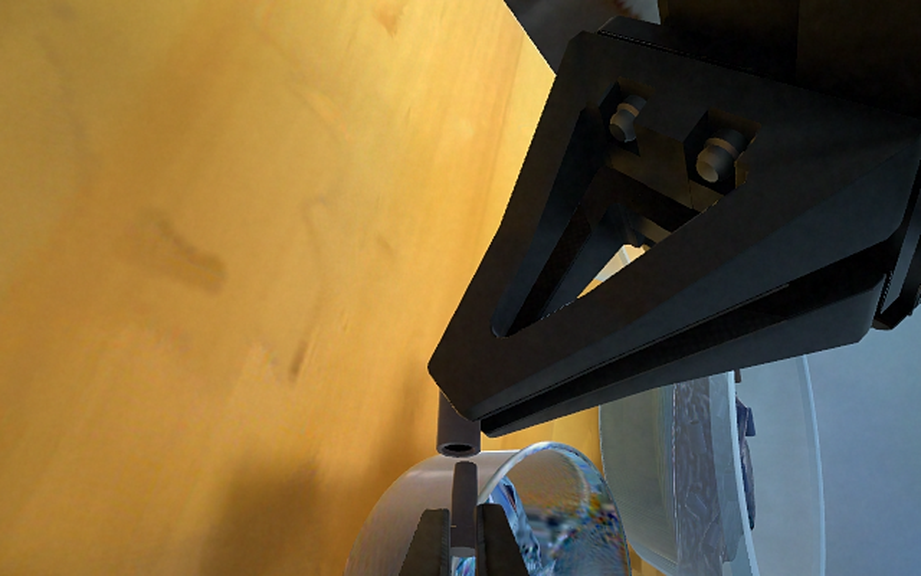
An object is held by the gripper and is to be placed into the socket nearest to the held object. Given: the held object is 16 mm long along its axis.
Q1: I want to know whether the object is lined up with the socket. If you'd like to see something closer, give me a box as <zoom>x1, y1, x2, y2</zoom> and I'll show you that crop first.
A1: <zoom>400, 416, 560, 576</zoom>
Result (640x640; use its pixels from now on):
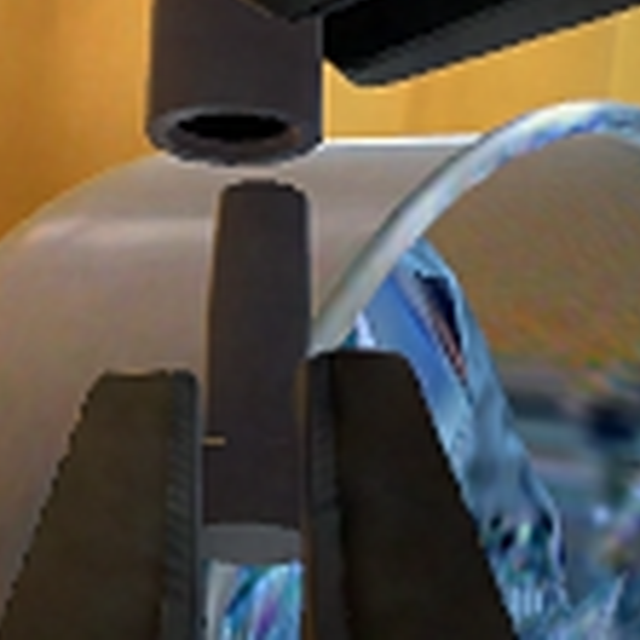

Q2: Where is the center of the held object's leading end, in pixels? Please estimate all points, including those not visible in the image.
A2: [263, 199]

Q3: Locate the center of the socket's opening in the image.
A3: [234, 135]

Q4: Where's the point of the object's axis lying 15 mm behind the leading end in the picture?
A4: [250, 521]

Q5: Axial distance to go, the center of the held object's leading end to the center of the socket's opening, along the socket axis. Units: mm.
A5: 0.9 mm

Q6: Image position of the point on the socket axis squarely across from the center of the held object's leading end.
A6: [233, 154]

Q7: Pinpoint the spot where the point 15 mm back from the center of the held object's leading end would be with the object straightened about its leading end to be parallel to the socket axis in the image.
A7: [250, 528]

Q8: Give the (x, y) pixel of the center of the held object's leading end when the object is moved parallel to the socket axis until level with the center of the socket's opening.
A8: [264, 180]

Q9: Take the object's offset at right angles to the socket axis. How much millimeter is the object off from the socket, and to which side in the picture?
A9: 1.6 mm to the right

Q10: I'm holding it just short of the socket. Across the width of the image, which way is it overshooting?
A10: To the right.

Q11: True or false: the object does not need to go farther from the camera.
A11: True

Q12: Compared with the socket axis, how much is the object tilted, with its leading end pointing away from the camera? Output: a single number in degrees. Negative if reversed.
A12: 4.7

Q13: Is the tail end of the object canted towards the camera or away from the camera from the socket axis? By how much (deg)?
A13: Towards, 4.7 degrees
